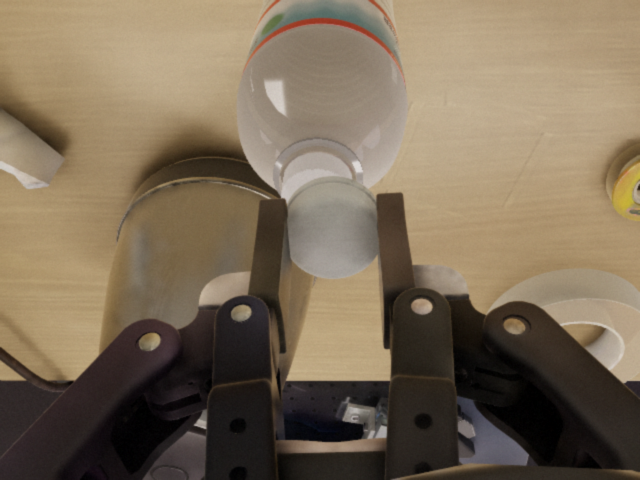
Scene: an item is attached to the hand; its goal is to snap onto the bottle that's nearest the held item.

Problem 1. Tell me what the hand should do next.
Swing the item's tail end 9° further from the camera, pivoting on its leading end. Move the item 5.0 mm to the left and 3.3 mm further from the camera. Then slide it straight on.

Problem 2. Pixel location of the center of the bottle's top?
(316, 198)

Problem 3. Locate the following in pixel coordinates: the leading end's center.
(332, 219)

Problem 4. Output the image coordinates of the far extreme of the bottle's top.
(315, 226)

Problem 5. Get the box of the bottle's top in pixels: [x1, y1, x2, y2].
[281, 169, 352, 225]

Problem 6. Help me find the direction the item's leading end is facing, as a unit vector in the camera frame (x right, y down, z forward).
[0.02, -0.54, 0.84]

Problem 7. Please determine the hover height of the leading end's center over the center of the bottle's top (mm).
13.7 mm
